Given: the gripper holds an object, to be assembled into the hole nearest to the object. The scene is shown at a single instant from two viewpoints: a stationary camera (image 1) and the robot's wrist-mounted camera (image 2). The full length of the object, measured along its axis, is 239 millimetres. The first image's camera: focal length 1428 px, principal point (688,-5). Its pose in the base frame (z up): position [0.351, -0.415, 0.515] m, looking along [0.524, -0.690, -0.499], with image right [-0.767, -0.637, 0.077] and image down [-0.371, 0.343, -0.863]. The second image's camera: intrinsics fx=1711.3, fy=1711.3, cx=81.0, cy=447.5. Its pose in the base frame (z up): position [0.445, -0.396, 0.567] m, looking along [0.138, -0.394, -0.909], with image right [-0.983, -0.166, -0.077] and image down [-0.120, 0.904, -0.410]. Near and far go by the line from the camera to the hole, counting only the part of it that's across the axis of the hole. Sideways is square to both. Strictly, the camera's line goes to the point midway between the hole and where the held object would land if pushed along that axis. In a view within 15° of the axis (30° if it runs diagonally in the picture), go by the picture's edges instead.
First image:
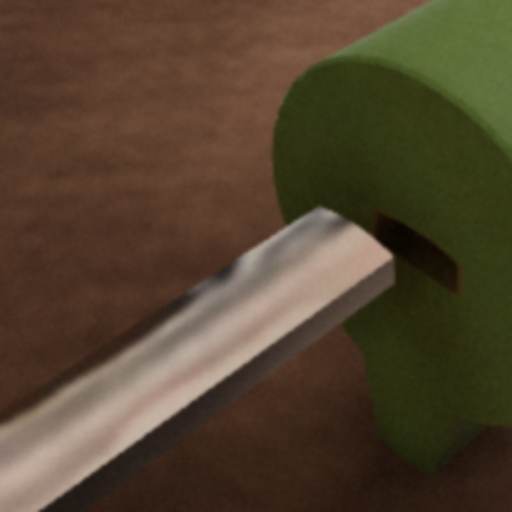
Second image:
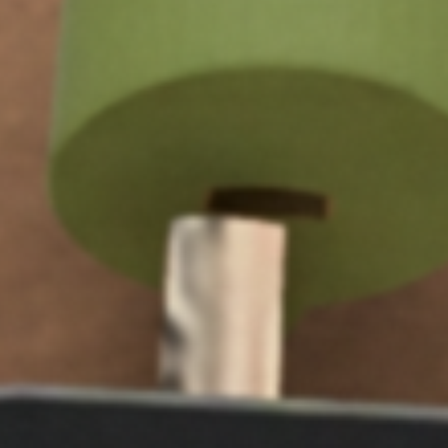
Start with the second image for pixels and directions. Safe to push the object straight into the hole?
Not yet. Shift the object 4.6 mm to the right and 2.5 mm further from the camera. Then push it straight in.
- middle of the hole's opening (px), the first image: (416,249)
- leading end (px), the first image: (355,240)
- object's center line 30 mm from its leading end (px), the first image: (139,388)
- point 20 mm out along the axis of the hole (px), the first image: (288,342)
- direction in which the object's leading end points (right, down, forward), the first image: [0.57, -0.38, 0.73]
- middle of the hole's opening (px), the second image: (268,201)
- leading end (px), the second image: (226,229)
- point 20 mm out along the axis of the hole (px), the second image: (264,358)
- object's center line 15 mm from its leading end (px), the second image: (221,350)
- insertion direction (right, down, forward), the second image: [0.07, -0.91, 0.41]
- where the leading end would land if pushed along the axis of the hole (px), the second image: (228,188)
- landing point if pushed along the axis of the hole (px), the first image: (388,217)
